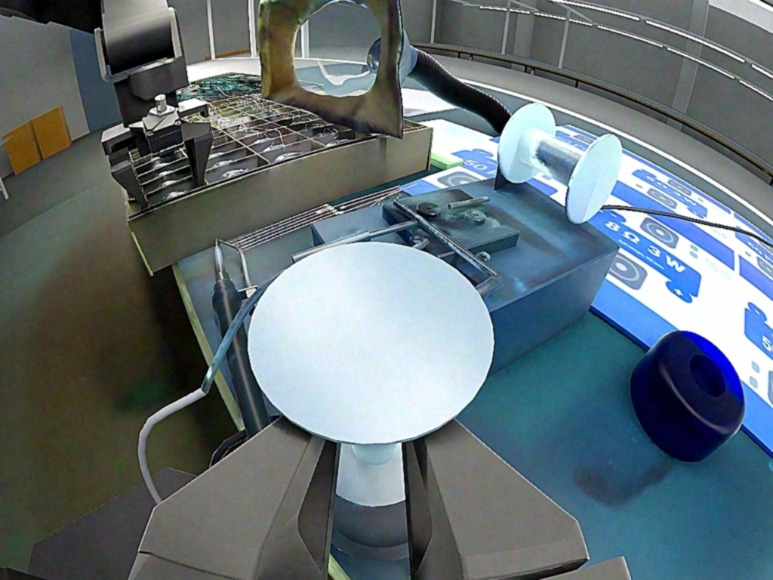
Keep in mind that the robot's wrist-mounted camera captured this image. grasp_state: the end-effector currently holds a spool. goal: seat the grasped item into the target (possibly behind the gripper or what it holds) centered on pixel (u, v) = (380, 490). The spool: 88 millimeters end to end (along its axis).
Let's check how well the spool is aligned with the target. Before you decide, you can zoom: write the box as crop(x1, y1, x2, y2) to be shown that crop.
crop(150, 170, 560, 580)
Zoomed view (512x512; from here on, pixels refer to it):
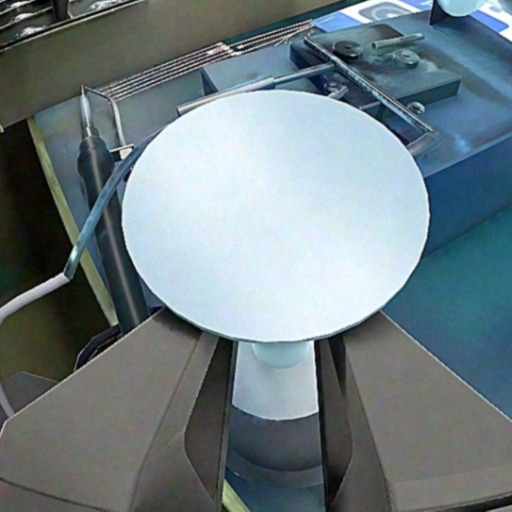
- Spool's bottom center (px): (280, 342)
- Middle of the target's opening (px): (287, 399)
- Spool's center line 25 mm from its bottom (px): (280, 318)
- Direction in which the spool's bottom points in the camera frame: [-0.02, 0.68, 0.73]

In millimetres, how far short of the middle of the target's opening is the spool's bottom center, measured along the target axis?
Hard to tell from nearly end-on: about 21 to 41 mm. A look from the side would settle it.
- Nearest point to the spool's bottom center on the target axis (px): (289, 372)
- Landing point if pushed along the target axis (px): (280, 375)

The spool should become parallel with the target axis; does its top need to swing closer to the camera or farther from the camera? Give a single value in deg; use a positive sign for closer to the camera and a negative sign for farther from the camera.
-5

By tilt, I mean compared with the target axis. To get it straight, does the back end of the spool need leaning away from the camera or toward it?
Away from the camera

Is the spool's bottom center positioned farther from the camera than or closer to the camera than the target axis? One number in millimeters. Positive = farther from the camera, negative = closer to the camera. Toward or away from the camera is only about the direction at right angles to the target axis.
11

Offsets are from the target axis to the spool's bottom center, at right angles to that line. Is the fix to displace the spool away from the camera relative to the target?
No

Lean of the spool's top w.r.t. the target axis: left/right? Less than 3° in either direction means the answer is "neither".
neither
